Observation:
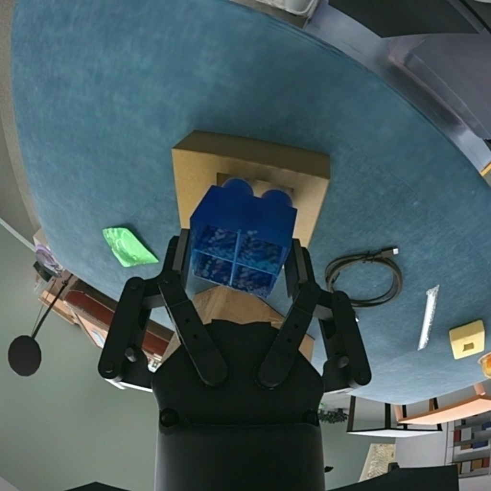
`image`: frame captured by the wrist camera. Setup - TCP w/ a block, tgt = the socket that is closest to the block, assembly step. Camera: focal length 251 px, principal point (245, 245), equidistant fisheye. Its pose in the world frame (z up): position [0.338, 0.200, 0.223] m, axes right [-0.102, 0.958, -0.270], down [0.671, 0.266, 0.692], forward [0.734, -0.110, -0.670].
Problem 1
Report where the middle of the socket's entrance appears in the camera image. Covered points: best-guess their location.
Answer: (251, 210)
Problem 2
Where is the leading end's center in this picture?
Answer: (254, 210)
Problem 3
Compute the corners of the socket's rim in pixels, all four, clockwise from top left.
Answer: (216, 171), (294, 188), (280, 244), (216, 228)
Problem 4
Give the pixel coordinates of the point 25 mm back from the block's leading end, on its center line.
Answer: (246, 230)
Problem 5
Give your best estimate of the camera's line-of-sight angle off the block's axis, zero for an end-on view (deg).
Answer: 41°
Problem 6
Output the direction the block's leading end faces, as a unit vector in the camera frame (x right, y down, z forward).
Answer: [0.27, -0.71, 0.65]
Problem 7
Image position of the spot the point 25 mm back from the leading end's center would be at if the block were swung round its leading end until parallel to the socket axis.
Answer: (246, 230)
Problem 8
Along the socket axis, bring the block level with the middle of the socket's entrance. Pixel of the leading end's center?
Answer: (257, 202)
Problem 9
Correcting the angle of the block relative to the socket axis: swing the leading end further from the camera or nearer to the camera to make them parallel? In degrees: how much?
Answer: further, 1°
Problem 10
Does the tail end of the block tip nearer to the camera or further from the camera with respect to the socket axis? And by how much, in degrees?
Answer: further, 1°
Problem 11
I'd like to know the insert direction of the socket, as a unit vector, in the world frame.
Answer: [0.00, 0.00, -1.00]
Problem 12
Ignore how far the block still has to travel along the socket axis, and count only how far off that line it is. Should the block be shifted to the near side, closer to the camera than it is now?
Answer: No
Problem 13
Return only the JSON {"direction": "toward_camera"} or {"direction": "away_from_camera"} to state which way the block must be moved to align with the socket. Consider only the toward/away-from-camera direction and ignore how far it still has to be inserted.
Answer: {"direction": "away_from_camera"}
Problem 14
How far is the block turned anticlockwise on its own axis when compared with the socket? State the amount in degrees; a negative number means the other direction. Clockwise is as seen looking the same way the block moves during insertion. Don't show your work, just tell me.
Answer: -4
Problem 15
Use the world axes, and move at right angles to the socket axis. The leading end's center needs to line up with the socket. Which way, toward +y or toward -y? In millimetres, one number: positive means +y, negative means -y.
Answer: -4.9
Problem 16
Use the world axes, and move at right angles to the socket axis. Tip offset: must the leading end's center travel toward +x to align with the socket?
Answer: yes
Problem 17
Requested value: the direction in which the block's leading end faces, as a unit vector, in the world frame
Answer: [-0.02, -0.01, -1.00]
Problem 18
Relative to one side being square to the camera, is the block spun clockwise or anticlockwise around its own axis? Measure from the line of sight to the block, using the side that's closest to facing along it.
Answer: anticlockwise
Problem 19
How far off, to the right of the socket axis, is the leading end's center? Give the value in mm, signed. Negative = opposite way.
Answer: 2.7
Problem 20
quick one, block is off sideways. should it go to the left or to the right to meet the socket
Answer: to the left
